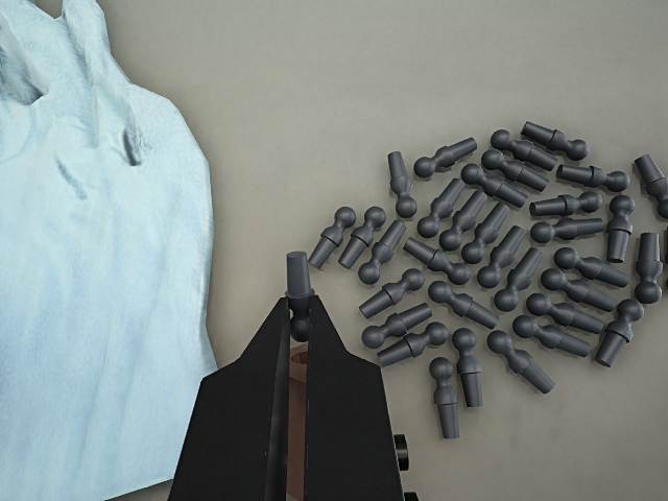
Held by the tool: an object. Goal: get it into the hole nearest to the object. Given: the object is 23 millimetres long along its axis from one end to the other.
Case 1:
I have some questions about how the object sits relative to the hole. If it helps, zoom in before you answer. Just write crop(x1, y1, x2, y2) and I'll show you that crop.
crop(200, 250, 370, 420)
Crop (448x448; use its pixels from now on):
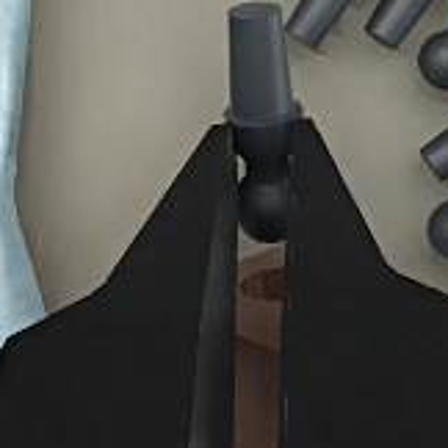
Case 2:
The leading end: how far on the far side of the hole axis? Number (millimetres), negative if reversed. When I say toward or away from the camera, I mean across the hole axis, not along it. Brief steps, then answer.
Leading end at (273,238), hole at (282,283)
Gap along the axis ≈ 4.6 mm
Pushed straight in, it lands at (276,285)
Its miss has a component of 1.5 px closer to the camera
Scale that way ≈ 3.98 px/mm
Offset = 1.5 / 3.98 = 0.4 mm
So: -0.4
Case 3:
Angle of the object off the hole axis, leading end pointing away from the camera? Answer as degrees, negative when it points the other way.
11
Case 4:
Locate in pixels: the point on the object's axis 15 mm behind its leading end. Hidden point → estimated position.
(261,93)
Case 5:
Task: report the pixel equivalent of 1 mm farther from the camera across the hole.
4.0
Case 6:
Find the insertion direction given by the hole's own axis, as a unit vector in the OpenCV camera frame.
[0.05, 0.99, 0.15]
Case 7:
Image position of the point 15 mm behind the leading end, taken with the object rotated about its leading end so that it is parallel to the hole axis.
(264,83)
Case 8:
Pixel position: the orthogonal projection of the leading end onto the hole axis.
(279,236)
